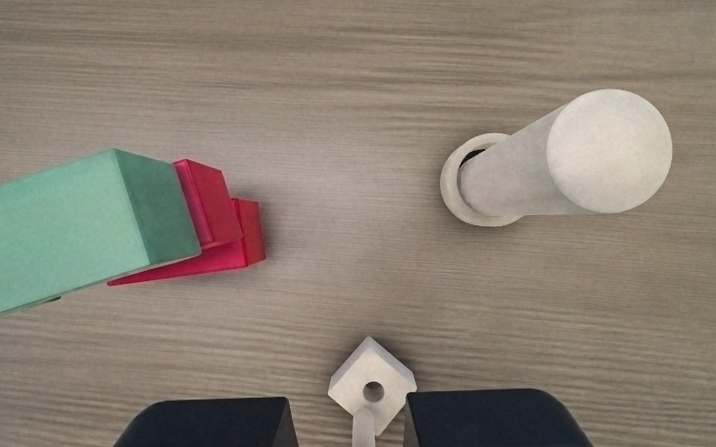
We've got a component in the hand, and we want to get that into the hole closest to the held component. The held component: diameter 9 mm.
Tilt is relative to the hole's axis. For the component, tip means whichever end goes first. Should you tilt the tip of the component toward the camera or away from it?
away
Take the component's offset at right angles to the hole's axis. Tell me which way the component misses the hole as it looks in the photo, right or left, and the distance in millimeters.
Left, 4.7 millimeters
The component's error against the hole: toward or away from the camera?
Away
